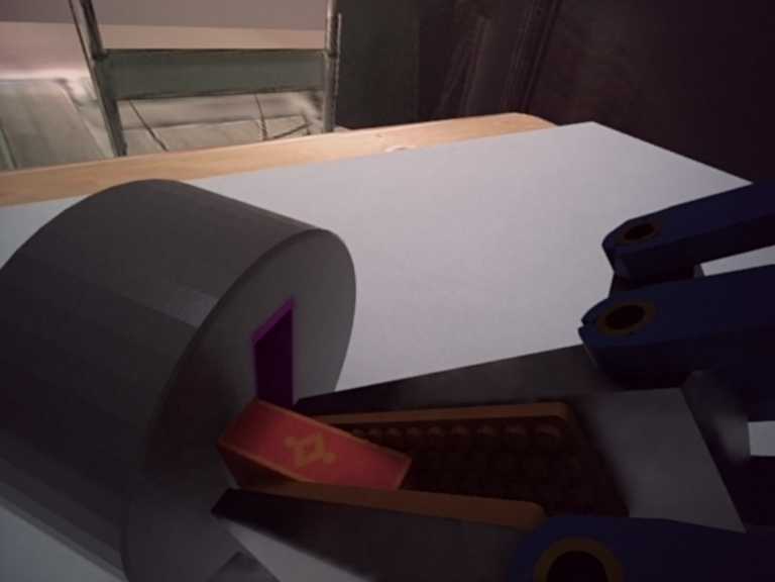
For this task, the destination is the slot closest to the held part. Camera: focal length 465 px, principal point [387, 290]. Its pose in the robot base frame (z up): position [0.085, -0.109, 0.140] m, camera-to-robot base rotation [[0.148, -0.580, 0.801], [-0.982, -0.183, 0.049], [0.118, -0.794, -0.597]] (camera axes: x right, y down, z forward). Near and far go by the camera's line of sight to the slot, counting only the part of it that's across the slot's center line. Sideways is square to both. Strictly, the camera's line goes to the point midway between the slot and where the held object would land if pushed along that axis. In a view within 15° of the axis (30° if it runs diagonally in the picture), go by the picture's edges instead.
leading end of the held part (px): [269, 487]
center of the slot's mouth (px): [276, 403]
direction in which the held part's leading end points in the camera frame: [-0.88, -0.18, 0.44]
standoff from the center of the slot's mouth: 6.8 mm
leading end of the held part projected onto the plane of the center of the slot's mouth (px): [240, 472]
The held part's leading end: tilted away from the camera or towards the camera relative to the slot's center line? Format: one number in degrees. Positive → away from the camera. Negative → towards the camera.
13
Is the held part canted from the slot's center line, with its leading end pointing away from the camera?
yes
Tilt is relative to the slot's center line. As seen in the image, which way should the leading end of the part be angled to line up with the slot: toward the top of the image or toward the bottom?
top
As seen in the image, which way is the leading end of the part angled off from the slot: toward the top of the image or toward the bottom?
bottom
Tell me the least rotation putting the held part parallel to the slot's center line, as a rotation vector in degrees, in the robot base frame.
[12, -3, 5]
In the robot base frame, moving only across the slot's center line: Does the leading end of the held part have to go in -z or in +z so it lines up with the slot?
+z
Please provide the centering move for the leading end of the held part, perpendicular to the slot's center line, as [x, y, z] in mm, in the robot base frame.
[12.6, -3.3, 7.5]
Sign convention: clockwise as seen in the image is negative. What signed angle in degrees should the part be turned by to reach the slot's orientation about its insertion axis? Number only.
-6
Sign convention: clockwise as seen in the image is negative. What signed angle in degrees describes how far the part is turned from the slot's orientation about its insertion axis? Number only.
6
